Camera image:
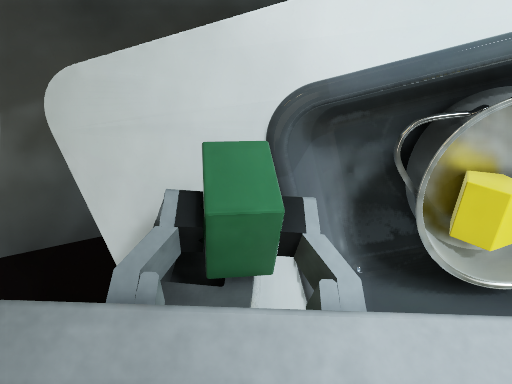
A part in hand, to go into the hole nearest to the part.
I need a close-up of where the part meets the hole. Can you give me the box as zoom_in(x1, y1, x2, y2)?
zoom_in(130, 150, 360, 380)
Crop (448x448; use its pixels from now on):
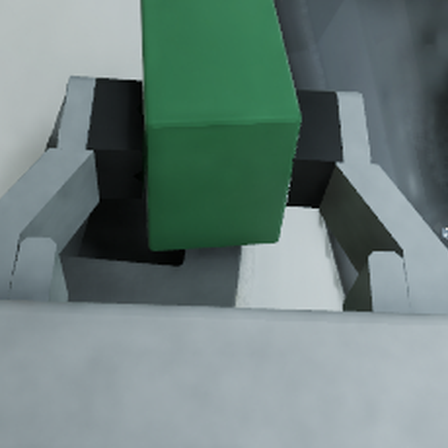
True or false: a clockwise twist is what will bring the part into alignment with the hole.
True
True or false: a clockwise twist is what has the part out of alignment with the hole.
False
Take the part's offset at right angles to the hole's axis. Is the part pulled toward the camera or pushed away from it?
pulled
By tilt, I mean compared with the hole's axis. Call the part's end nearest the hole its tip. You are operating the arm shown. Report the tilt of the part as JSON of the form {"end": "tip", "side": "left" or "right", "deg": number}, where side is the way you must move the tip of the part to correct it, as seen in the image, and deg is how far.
{"end": "tip", "side": "right", "deg": 3}
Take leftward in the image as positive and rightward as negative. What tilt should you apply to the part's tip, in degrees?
-3°
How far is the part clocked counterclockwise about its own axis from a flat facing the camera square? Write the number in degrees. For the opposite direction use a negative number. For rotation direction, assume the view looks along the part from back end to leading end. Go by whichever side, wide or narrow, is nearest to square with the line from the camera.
8
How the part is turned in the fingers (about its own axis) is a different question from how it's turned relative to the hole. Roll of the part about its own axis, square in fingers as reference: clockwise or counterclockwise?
counterclockwise
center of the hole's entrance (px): x=133, y=182
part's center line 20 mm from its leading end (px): x=210, y=109
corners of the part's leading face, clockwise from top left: x=142, y=112, x=254, y=108, x=280, y=245, x=148, y=253
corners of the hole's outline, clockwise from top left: x=91, y=111, x=208, y=121, x=182, y=267, x=44, y=254
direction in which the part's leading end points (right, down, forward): [-0.07, 0.72, 0.69]
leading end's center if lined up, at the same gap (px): x=131, y=171
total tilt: 3°
